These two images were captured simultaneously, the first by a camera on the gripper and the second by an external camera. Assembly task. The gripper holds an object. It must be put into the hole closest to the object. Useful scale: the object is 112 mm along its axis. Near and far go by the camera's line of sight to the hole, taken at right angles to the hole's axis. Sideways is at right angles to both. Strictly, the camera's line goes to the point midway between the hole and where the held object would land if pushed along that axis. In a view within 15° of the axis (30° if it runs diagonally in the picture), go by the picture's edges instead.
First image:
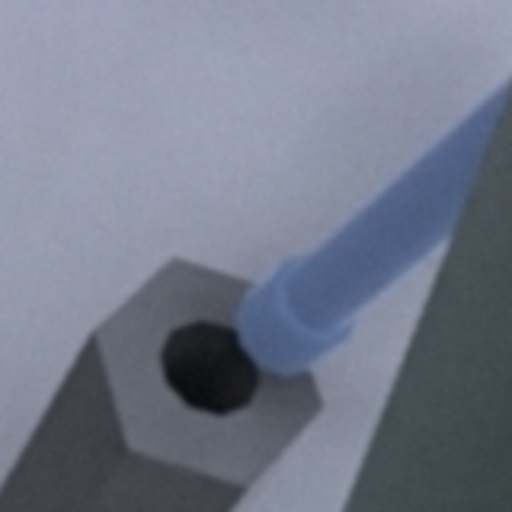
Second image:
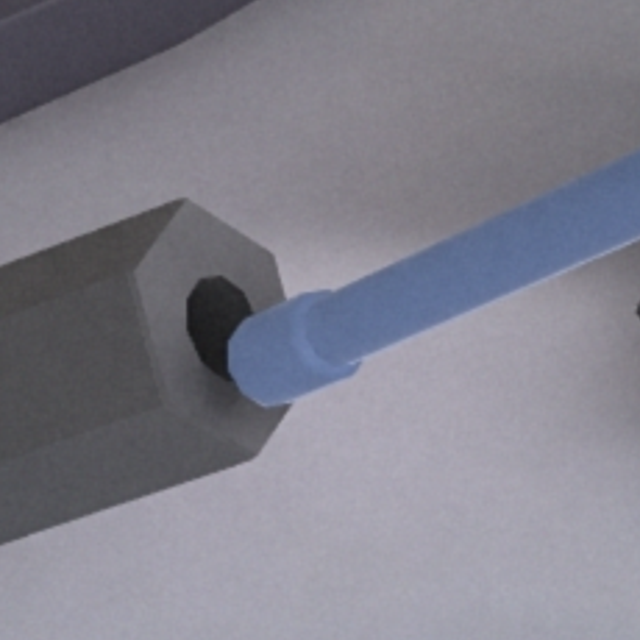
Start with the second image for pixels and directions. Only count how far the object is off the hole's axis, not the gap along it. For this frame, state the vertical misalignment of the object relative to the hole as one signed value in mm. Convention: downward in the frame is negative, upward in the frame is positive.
-3.5 mm
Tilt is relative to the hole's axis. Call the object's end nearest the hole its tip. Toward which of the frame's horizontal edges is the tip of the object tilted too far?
Toward the bottom edge
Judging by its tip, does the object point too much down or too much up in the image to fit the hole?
down
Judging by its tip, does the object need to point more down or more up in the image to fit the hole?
up
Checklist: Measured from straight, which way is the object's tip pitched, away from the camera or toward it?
The tip is pitched 8° away from the camera.
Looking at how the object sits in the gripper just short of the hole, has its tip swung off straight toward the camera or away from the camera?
Its tip has swung 8° away from the camera.
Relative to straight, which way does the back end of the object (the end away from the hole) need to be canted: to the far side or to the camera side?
Far side
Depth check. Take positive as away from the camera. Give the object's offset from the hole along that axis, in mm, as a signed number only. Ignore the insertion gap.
-2.6
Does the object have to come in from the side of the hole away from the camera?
No
